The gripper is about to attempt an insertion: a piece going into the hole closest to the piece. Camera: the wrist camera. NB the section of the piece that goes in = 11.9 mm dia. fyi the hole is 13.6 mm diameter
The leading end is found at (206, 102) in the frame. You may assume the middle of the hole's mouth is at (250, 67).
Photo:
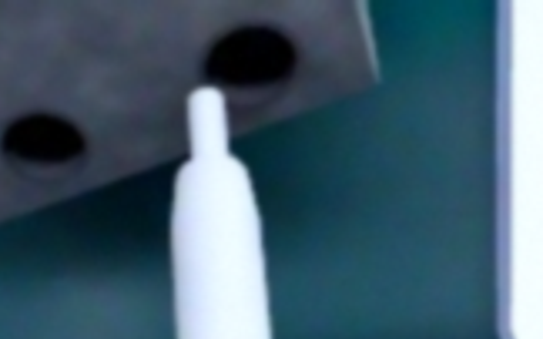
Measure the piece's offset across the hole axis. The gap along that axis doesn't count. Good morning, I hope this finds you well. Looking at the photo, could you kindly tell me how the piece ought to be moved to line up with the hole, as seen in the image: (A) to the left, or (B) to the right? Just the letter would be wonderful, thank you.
B
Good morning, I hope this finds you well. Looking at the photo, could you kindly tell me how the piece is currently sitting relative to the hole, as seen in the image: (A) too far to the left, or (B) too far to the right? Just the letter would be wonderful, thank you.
A
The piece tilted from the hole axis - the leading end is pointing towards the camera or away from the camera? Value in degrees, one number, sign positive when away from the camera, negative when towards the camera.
-1
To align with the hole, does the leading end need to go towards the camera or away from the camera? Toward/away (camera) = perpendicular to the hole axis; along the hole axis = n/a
away
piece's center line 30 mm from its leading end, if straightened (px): (218, 274)
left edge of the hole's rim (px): (204, 73)
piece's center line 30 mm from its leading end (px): (218, 277)
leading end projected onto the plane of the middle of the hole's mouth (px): (203, 59)
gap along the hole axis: 8.4 mm
